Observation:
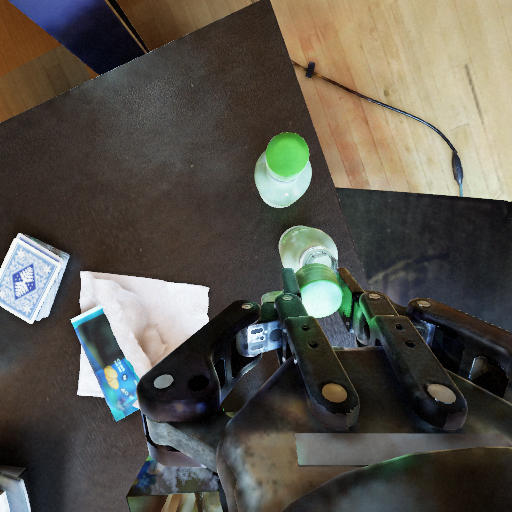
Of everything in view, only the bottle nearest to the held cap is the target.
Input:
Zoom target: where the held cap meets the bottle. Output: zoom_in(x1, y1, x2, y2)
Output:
zoom_in(260, 230, 360, 330)
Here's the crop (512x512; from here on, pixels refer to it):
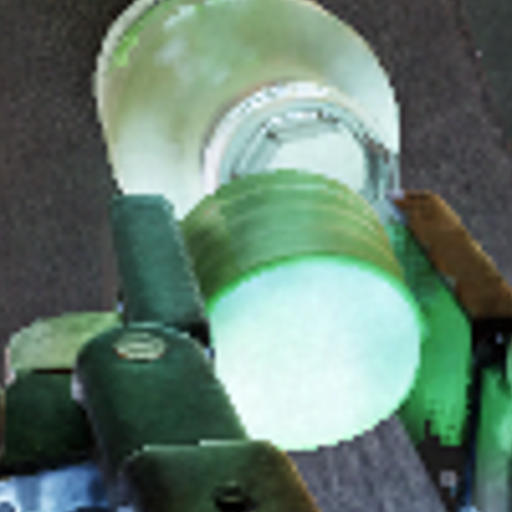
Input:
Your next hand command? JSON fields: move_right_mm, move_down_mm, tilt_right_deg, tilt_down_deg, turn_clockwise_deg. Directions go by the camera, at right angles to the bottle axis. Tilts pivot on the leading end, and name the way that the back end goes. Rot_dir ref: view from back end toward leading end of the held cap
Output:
{"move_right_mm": 7.4, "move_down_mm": -5.4, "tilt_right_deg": -3, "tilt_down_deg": -20, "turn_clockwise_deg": 0}
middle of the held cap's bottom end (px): (274, 264)
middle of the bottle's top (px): (324, 203)
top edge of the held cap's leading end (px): (285, 166)
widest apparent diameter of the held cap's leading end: 226 px
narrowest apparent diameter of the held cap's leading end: 185 px
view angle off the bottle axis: 14°
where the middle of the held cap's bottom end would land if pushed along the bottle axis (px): (262, 246)
